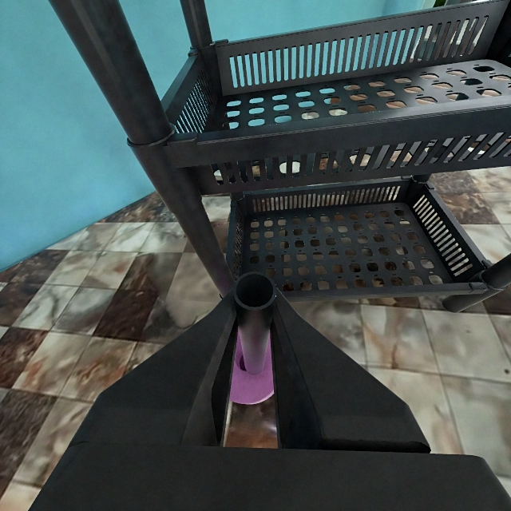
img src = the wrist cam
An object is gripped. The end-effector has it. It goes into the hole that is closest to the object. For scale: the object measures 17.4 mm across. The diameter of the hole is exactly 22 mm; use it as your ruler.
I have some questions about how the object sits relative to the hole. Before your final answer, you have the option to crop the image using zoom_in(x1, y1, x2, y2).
zoom_in(210, 320, 310, 420)
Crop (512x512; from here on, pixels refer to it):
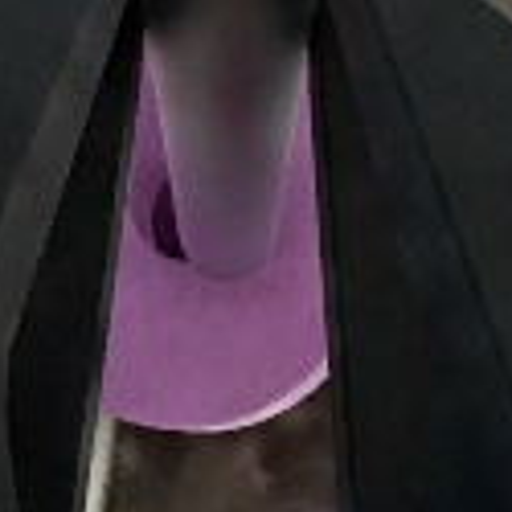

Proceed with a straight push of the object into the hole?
Not yet. Tilt the object's tail end 7° left and 3° down in the image, pivoting on its leading end. Move the object 8.4 mm left and 6.4 mm up in the image. Then slide it straight in.
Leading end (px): (228, 228)
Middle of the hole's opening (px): (186, 194)
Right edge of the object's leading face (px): (276, 228)
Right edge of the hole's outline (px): (245, 193)
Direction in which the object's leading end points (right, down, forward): [0.00, 0.61, 0.79]
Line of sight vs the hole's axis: 13°
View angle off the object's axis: 11°

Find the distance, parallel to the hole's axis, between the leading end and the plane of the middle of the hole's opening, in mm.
Unclear when looking along the axis: probably 0 to 8 mm. A side view would help.
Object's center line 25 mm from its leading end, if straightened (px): (209, 203)
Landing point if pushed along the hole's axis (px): (230, 231)
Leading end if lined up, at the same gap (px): (183, 190)
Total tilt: 7°
